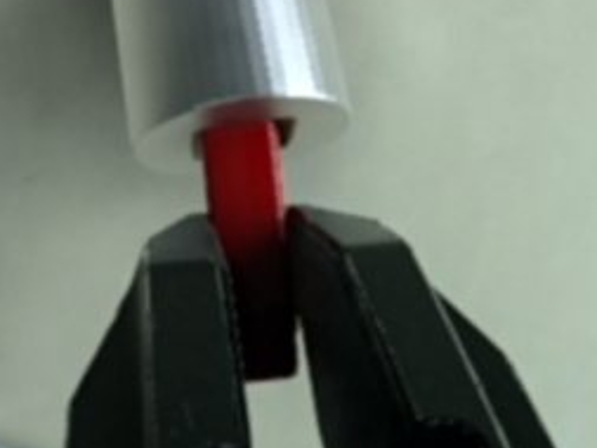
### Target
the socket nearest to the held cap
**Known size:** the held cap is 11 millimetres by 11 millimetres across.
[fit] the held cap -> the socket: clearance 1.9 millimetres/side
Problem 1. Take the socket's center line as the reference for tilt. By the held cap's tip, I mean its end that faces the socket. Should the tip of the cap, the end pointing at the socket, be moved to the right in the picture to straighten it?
No

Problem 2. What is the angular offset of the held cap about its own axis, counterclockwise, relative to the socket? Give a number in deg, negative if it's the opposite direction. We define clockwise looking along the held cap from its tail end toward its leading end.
8.1

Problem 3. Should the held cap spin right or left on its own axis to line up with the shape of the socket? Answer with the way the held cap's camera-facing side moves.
right

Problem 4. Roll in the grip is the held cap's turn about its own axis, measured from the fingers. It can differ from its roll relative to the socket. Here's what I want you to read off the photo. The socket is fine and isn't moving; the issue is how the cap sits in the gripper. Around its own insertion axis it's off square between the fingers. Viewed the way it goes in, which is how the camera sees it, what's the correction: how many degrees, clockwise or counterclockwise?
9.6 degrees clockwise

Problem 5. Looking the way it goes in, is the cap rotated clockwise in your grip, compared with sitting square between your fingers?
No

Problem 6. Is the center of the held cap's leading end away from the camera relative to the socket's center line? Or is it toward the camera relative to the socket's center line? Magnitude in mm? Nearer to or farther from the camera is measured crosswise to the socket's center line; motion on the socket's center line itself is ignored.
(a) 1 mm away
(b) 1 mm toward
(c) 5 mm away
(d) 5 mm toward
d

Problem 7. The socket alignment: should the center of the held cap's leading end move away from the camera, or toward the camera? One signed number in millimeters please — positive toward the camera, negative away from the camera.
-5
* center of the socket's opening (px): [243, 140]
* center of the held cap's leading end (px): [239, 136]
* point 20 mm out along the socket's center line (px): [265, 269]
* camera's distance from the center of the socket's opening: 12.1 cm
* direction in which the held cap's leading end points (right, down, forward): [-0.07, -0.96, 0.27]
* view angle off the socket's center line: 71.4 degrees
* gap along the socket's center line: 1 mm
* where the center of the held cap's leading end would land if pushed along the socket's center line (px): [238, 129]
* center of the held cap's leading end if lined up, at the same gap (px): [244, 146]
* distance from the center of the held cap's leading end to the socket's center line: 5 mm
